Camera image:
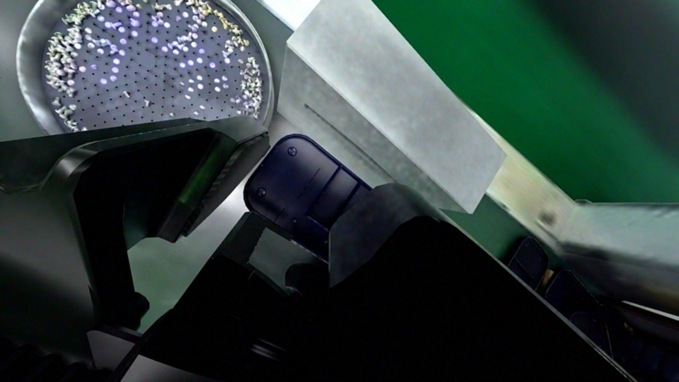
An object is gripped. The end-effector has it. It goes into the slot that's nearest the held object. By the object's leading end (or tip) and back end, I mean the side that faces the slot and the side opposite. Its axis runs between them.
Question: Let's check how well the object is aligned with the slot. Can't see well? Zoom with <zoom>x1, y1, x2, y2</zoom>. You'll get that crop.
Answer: <zoom>200, 50, 460, 310</zoom>
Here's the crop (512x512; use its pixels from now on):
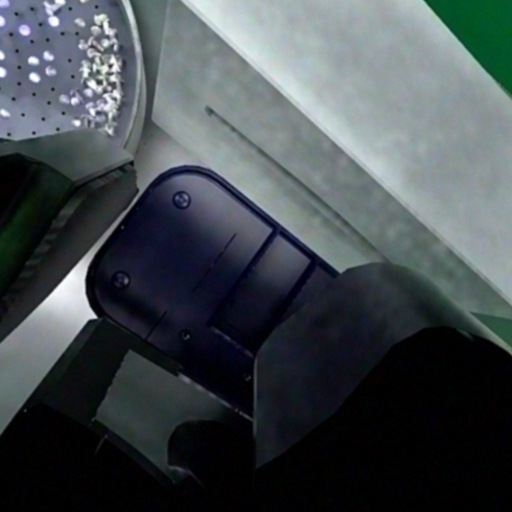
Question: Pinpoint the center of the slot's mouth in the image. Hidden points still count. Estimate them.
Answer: [316, 201]
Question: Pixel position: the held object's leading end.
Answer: [298, 240]
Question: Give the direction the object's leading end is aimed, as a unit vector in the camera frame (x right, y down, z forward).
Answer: [0.56, -0.81, 0.14]
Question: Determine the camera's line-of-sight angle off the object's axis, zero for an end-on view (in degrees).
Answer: 76.1°
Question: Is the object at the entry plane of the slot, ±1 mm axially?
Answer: No
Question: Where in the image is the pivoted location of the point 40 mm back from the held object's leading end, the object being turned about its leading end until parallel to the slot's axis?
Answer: [199, 380]
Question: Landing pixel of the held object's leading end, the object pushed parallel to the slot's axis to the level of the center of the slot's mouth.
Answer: [327, 198]
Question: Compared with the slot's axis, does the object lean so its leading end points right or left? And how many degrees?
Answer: Left, 0.3°
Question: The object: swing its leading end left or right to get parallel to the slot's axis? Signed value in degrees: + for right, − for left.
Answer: 0.3
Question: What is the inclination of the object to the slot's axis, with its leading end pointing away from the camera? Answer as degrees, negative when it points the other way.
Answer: 0.5
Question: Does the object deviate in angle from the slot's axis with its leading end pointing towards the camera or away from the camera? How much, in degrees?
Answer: Away, 0.5°
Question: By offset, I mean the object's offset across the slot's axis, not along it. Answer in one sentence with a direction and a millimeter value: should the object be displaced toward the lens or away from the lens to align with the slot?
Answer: It should be displaced 6.7 mm away from the lens.
